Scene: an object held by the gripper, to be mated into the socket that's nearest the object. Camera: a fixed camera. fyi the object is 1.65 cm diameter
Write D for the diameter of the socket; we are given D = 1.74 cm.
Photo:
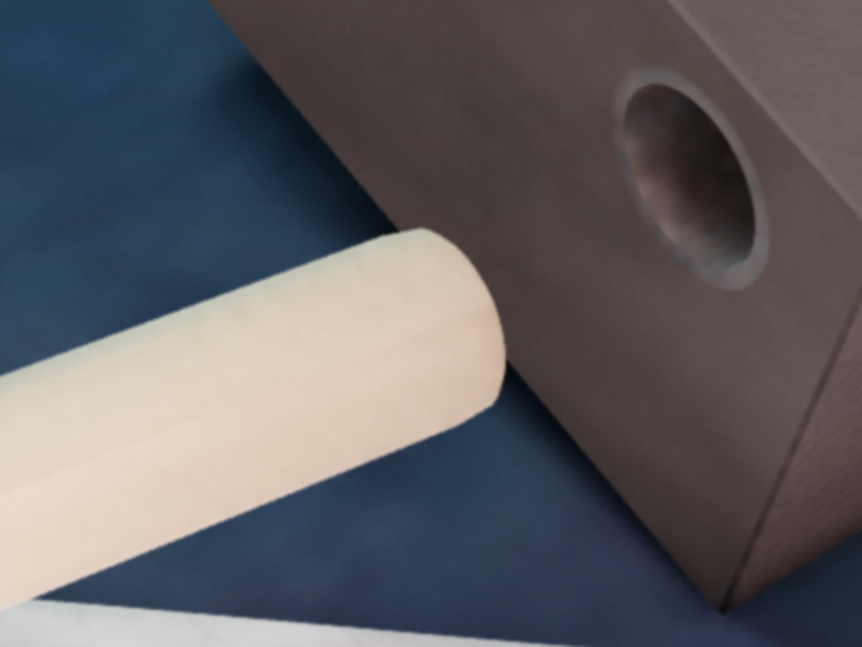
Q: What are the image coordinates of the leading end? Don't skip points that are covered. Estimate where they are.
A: [469, 312]
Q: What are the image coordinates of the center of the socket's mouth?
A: [688, 178]
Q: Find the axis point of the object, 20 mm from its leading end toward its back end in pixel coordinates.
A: [256, 394]
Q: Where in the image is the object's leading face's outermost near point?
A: [504, 293]
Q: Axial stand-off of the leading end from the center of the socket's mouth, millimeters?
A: 24 mm
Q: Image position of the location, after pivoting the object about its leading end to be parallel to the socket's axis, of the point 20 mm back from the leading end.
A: [268, 417]
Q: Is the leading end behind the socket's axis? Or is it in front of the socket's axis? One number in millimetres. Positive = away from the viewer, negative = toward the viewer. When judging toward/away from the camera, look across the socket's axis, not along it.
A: 1
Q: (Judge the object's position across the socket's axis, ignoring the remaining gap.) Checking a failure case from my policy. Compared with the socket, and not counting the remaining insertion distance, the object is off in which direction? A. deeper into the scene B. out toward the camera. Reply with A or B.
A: A
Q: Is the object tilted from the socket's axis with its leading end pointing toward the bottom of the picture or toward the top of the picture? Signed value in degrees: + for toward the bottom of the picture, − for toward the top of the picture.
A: 6
